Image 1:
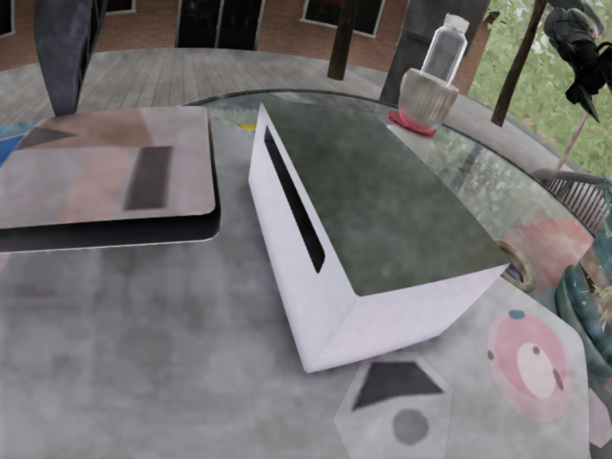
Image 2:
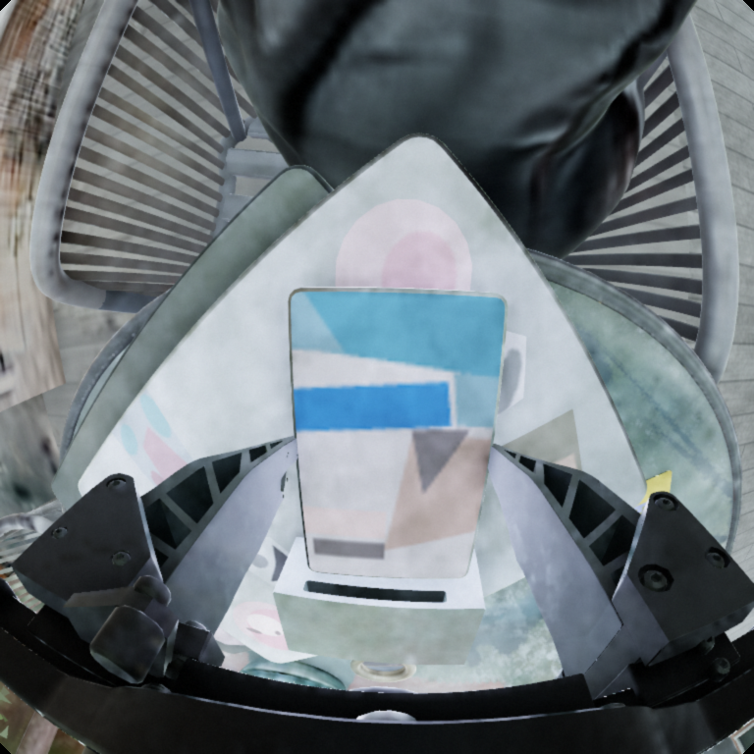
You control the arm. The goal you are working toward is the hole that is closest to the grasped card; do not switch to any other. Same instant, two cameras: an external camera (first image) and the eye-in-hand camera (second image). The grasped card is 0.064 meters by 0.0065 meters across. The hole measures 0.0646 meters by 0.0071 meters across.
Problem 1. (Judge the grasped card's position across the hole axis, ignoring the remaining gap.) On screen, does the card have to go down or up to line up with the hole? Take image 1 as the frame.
Down
